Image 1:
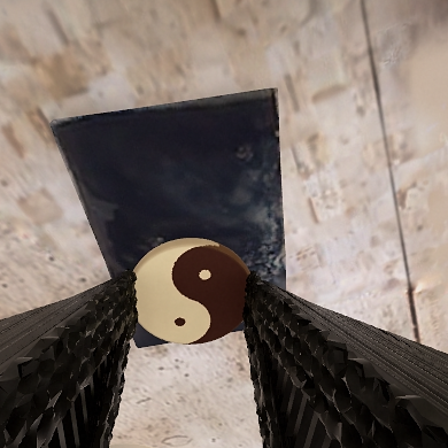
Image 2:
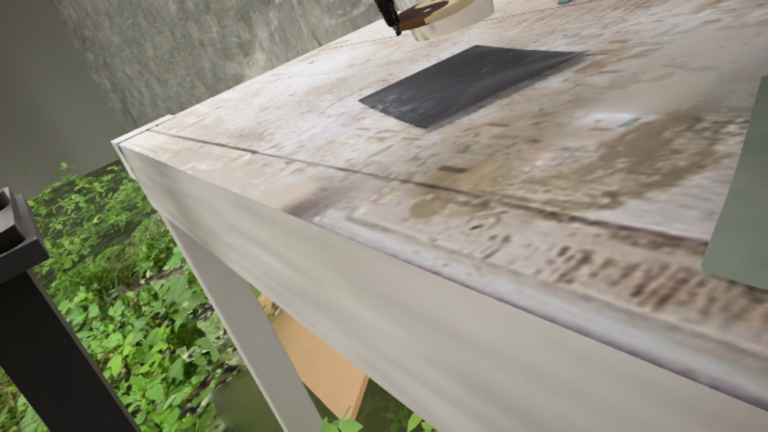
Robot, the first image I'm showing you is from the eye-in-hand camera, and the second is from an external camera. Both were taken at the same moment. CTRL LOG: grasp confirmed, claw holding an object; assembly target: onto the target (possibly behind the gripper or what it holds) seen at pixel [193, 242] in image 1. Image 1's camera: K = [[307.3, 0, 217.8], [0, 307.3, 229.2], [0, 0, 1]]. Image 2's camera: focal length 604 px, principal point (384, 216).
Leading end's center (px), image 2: (433, 13)
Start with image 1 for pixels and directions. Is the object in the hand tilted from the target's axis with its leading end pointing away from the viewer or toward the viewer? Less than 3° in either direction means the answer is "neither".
Away
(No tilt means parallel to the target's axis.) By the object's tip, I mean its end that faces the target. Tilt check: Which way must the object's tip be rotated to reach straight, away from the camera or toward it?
The tip must be rotated 4° toward the camera.
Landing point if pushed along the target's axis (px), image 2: (456, 81)
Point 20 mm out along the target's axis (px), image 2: (443, 41)
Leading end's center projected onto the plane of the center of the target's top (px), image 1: (193, 241)
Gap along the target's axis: 34 mm
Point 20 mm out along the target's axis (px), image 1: (192, 268)
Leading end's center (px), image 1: (192, 291)
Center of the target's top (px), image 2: (455, 81)
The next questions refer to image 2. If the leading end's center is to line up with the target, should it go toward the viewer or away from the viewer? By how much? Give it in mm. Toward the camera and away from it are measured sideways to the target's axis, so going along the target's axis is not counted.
Away, 1 mm
